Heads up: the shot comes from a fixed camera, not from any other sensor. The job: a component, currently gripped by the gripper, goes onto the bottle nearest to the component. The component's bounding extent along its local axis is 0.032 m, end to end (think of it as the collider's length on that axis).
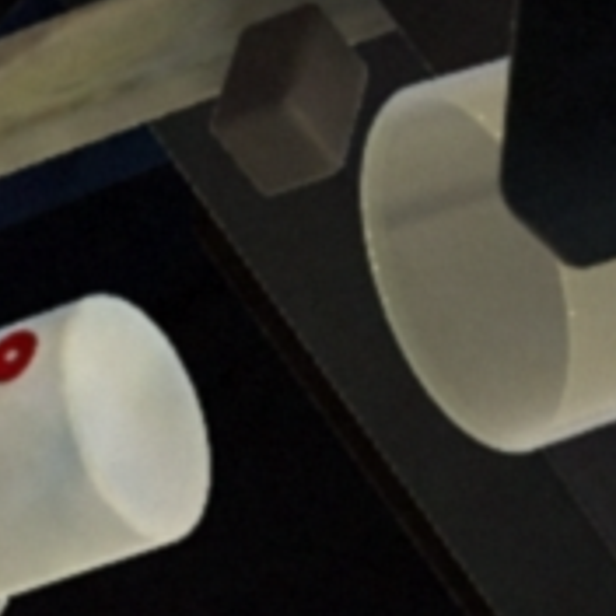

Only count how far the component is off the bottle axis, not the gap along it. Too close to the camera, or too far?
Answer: Too far.
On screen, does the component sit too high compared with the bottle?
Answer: Yes
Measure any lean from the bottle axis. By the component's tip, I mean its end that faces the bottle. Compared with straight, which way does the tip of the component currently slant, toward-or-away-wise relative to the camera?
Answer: Away from the camera
